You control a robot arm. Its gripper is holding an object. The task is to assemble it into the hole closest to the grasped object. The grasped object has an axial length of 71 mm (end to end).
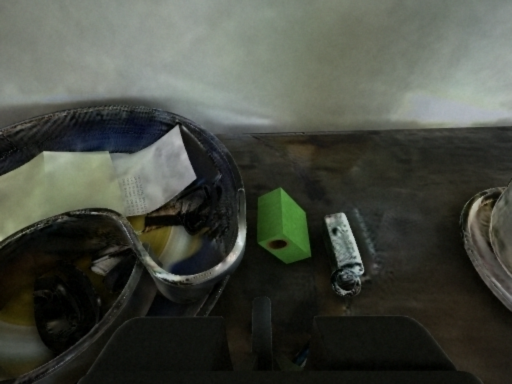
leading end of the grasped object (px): (261, 298)
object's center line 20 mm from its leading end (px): (261, 333)
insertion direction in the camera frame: [0.02, -0.74, 0.67]
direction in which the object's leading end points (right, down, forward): [0.01, -0.76, 0.64]
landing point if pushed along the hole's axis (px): (262, 245)
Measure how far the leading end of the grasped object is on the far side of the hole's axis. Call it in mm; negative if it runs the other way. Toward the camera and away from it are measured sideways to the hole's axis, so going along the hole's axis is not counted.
+1
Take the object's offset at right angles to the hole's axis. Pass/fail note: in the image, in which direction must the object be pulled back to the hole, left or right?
Right
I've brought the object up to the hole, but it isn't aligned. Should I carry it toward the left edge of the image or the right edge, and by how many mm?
The right edge, 12 mm
